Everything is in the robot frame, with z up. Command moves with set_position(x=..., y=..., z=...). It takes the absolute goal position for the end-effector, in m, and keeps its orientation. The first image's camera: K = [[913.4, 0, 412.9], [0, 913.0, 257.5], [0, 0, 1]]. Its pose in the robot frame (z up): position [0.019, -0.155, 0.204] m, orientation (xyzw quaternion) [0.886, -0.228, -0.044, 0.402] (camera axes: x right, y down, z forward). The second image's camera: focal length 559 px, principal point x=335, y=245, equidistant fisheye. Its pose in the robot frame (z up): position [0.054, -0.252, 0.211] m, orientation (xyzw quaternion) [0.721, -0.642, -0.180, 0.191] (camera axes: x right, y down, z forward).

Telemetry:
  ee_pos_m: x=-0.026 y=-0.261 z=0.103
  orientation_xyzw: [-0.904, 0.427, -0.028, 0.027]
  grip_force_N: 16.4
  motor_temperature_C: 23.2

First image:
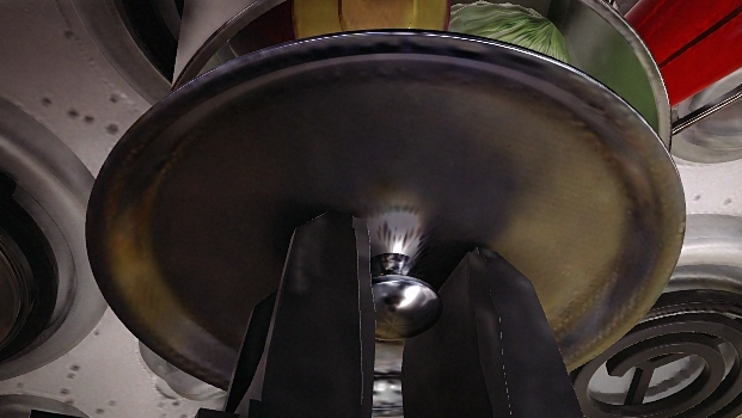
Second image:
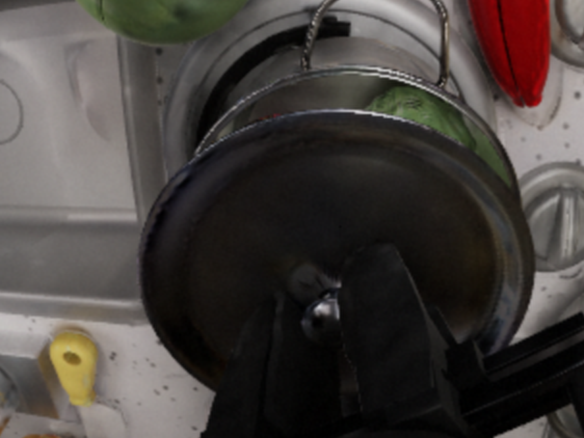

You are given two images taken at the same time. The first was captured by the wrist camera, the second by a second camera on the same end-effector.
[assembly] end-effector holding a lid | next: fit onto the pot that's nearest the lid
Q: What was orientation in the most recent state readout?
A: [-0.904, 0.427, -0.028, 0.027]
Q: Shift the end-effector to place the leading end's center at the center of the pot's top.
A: set_position(x=-0.020, y=-0.264, z=0.089)
